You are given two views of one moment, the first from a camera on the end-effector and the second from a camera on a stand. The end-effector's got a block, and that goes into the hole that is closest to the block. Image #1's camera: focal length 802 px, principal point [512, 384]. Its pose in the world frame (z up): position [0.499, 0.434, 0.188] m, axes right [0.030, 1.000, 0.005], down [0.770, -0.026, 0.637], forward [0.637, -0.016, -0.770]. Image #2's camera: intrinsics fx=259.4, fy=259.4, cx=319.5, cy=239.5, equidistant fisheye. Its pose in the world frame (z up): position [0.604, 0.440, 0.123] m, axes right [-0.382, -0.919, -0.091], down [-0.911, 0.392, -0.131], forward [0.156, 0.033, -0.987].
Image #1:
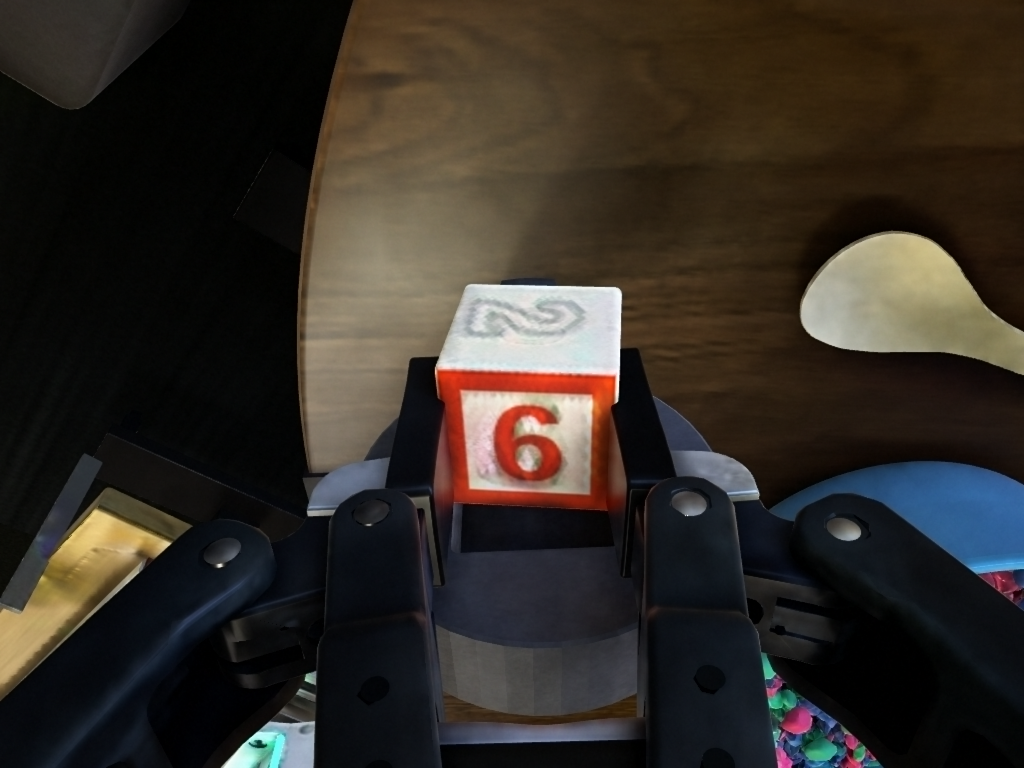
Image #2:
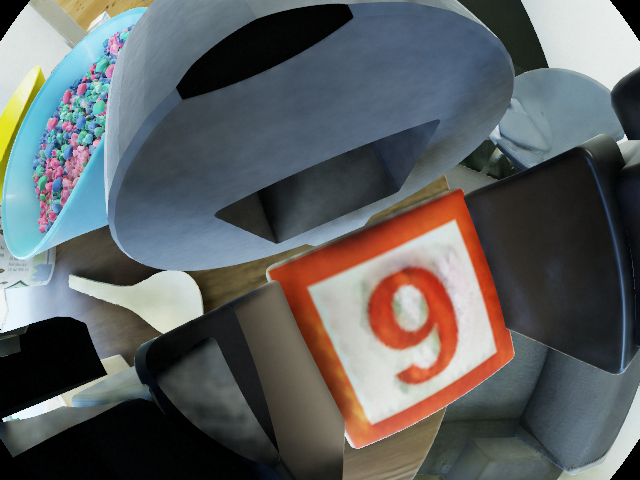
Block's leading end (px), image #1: [538, 455]
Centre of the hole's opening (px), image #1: [538, 481]
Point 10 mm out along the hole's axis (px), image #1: [538, 445]
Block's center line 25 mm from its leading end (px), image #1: [536, 345]
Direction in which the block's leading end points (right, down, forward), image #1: [0.03, 0.83, 0.56]
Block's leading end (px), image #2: [352, 234]
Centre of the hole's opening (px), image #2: [335, 198]
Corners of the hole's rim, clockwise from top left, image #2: [208, 214], [442, 117], [398, 192], [277, 244]
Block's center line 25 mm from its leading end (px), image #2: [401, 355]
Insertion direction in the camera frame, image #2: [-0.38, -0.91, 0.16]
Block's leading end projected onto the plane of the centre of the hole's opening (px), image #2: [335, 197]
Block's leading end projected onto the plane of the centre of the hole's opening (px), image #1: [538, 482]
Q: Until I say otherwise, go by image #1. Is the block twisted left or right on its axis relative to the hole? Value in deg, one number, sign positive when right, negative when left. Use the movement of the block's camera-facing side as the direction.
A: -7.8
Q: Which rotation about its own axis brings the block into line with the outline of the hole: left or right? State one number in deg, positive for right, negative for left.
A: 7.8
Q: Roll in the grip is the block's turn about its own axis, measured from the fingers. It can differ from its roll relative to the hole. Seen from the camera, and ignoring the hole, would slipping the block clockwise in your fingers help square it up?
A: No
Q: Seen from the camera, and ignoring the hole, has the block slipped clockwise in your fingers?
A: Yes
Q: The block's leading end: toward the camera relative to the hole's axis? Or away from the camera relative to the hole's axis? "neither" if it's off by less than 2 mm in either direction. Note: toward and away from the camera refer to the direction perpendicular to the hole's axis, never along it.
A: neither
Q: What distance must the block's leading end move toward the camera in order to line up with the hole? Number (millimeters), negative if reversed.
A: -0.4
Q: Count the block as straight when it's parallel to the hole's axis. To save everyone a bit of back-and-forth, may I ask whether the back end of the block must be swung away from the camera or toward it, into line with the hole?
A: Toward
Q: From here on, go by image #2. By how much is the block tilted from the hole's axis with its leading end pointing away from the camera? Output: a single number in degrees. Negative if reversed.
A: -5.6
